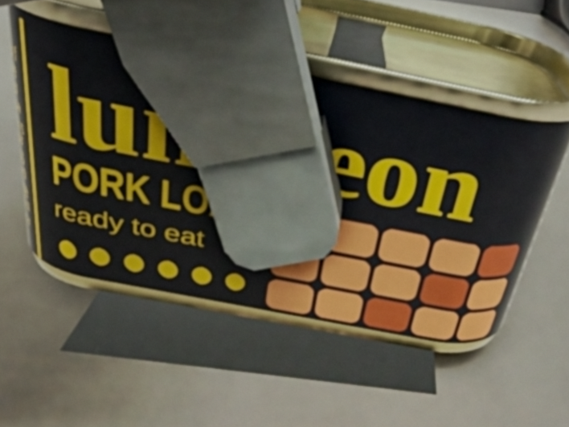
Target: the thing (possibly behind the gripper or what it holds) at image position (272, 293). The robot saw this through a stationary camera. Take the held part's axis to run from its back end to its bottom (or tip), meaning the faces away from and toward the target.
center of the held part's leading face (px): x=278, y=265
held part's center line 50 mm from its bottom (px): x=314, y=17
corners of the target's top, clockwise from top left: x=148, y=214, x=429, y=252, x=438, y=398, x=57, y=350
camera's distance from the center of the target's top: 16.9 cm
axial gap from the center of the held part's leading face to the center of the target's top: 7 mm
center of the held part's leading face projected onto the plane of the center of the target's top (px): x=276, y=293

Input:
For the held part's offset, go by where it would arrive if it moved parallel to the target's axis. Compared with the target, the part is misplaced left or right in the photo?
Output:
Right

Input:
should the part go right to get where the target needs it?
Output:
no

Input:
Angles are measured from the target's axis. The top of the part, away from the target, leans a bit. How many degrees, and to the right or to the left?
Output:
4° to the right

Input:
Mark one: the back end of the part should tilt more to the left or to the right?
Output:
left

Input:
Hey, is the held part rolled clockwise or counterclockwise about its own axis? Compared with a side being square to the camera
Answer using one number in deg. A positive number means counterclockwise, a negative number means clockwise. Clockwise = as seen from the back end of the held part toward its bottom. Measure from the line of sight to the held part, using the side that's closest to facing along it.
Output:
-3

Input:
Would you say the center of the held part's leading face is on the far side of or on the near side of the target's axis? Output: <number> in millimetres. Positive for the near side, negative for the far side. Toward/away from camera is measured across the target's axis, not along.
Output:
0
